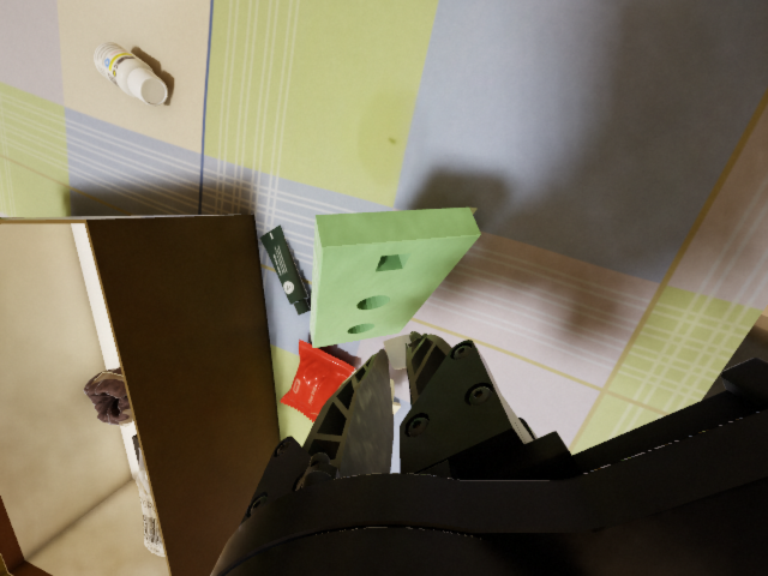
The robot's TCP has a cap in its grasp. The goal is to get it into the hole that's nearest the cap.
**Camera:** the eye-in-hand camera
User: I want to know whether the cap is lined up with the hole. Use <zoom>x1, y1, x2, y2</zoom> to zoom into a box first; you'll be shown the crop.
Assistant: <zoom>320, 290, 440, 410</zoom>
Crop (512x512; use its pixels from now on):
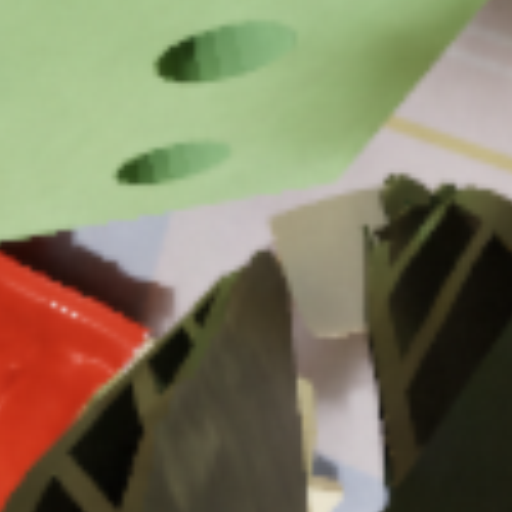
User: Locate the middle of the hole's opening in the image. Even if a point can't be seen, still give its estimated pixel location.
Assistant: (226, 53)
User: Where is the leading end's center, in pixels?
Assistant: (334, 203)
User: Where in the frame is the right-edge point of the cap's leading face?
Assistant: (401, 186)
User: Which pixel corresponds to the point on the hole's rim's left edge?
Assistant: (155, 71)
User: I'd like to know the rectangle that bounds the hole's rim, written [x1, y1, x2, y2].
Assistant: [154, 21, 297, 82]
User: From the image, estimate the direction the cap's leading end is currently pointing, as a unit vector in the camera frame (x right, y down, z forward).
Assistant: [-0.24, -0.93, 0.26]
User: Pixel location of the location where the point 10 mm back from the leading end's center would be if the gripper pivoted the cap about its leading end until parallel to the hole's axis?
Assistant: (357, 290)
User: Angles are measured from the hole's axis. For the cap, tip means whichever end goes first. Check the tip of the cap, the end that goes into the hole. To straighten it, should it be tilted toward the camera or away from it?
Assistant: Away from it
